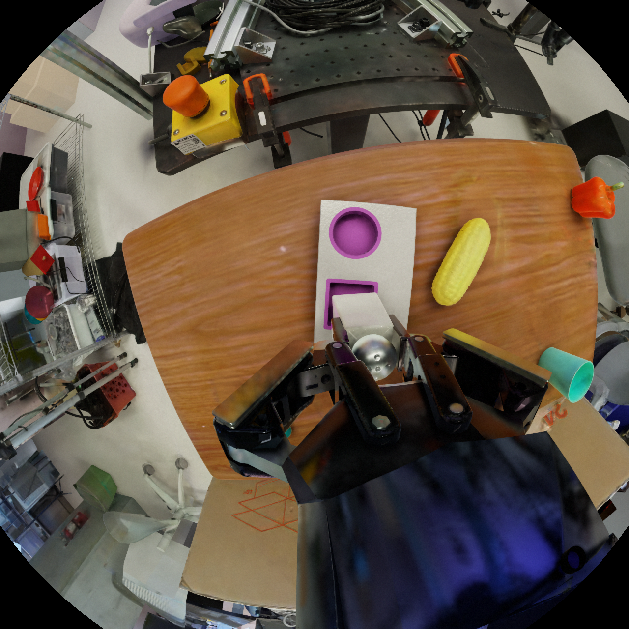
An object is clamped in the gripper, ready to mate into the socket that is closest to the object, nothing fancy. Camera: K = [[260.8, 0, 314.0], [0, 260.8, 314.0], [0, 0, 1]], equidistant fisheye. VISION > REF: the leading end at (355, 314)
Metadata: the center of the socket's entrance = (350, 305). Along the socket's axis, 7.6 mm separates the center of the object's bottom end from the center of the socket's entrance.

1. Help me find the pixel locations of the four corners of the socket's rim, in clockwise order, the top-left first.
(329, 282), (374, 285), (370, 328), (327, 325)
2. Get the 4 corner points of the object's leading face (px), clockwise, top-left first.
(331, 295), (376, 292), (376, 332), (334, 336)
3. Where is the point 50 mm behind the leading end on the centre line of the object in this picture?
(367, 343)
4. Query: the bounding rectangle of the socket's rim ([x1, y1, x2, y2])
[327, 282, 374, 328]
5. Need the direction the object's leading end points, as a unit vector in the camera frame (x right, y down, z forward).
[-0.01, -0.36, 0.93]
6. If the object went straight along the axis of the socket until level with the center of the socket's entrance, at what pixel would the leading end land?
(354, 312)
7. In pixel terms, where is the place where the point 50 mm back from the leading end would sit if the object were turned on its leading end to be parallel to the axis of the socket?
(361, 332)
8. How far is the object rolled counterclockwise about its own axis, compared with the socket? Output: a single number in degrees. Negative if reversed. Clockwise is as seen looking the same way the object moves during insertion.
7
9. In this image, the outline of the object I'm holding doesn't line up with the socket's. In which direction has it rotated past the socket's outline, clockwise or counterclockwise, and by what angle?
Counterclockwise, 7°.
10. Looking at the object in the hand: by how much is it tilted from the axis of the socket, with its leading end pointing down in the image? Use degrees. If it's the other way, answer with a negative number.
-9
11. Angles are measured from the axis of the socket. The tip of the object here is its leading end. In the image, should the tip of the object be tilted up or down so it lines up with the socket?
down
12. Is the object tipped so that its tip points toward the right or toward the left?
Its tip points toward the left.
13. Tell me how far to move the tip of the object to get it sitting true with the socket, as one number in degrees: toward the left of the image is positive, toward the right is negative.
-5°
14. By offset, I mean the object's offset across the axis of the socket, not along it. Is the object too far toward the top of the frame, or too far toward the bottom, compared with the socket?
Too far toward the bottom
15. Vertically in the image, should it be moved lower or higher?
Higher
